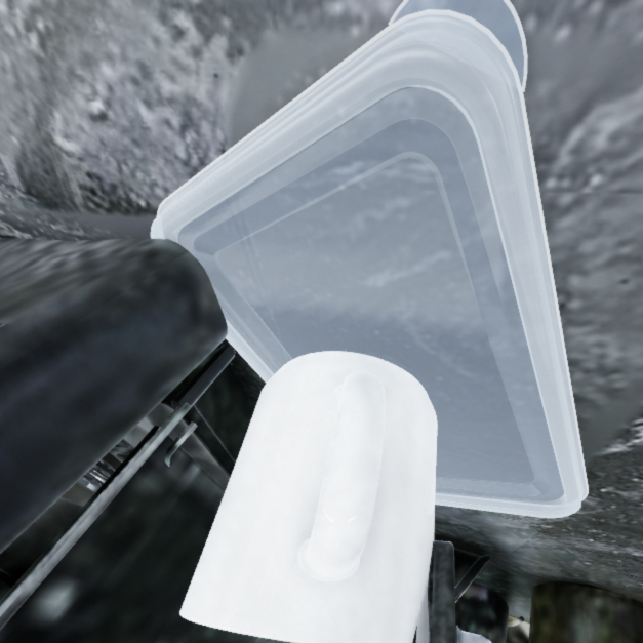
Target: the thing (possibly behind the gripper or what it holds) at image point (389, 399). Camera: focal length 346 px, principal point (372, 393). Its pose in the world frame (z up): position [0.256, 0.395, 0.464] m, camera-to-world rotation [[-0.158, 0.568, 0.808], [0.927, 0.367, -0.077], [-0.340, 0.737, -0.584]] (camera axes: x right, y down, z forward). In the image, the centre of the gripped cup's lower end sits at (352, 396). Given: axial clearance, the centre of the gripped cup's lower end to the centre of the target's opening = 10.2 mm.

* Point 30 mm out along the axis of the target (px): (367, 451)
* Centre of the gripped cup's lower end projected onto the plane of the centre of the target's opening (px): (360, 380)

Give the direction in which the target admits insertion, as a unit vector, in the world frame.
[0.00, 0.00, -1.00]

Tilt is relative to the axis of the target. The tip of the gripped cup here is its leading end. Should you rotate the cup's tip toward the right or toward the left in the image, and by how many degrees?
Toward the right, 14°

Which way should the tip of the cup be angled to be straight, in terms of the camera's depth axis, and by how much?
Away from the camera, 4°

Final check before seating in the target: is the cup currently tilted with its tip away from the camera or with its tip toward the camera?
It is tilted with its tip 4° toward the camera.
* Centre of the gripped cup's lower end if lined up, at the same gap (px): (382, 416)

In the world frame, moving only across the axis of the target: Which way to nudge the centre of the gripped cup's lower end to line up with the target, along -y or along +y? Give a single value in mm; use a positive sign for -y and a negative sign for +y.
-15.6

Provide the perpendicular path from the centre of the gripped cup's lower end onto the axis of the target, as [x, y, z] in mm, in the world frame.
[6.0, 15.6, 0.0]
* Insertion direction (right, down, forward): [0.34, -0.74, 0.58]
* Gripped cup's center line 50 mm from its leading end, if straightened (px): (302, 496)

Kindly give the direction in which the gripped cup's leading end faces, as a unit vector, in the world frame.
[-0.09, -0.24, -0.97]
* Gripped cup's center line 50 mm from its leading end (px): (332, 508)

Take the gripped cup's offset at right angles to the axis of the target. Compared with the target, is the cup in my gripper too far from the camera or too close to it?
It's too close to the camera.

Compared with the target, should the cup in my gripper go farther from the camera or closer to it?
It should go farther from the camera.
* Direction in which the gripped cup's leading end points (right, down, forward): [0.12, -0.85, 0.51]
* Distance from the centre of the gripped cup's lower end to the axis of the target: 16.7 mm
